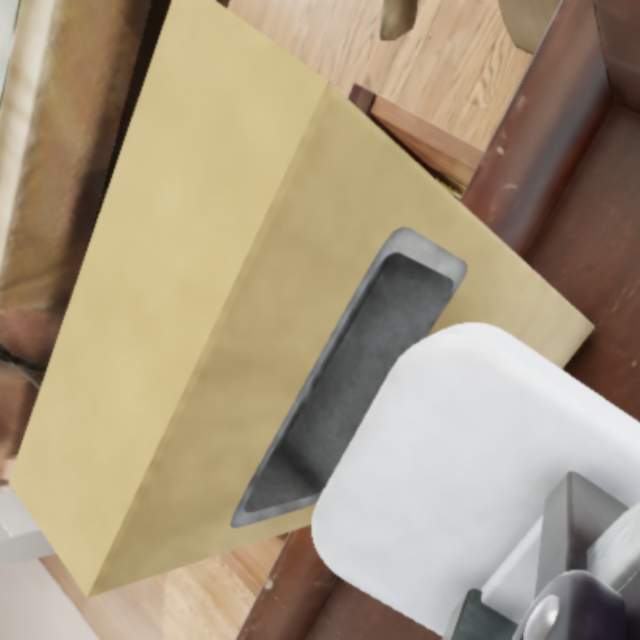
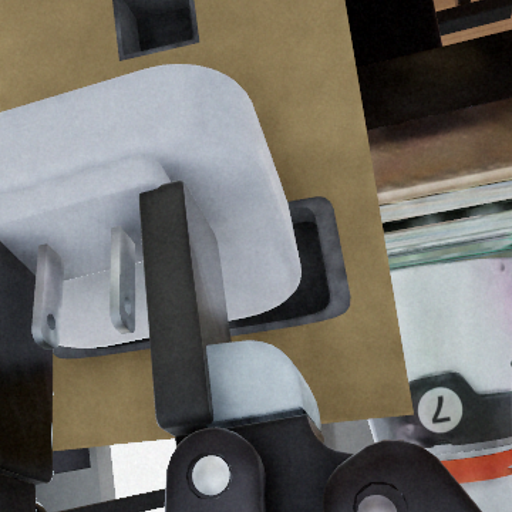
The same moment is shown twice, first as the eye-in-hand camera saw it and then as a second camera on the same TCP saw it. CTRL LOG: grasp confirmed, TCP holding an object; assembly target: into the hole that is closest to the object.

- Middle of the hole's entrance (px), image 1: (346, 398)
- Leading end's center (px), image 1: (368, 424)
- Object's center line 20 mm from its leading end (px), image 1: (450, 478)
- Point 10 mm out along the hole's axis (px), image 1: (376, 427)
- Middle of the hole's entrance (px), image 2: (186, 281)
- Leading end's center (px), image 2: (174, 292)
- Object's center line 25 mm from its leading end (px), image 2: (134, 241)
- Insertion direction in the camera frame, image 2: [0.25, 0.12, 0.96]
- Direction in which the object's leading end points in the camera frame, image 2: [0.32, 0.43, 0.84]
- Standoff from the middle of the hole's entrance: 9.9 mm
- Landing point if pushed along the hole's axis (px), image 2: (184, 296)
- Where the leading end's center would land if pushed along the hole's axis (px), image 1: (337, 394)
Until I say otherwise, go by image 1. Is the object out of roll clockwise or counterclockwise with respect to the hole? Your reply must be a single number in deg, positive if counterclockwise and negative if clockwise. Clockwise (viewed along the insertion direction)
2.5
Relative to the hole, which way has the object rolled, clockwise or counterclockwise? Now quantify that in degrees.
2.5° counterclockwise
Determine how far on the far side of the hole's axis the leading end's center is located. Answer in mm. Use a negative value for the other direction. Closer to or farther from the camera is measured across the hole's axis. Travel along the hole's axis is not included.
-3.7
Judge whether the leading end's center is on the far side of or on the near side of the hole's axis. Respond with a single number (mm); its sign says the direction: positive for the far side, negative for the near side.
-3.7
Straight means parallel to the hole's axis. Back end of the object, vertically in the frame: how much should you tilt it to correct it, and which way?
10.6°, down
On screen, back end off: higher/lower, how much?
Higher, 10.6°
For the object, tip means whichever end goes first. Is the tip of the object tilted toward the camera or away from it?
toward
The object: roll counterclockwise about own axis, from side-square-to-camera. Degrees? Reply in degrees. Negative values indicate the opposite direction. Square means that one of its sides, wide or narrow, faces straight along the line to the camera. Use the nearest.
25.8
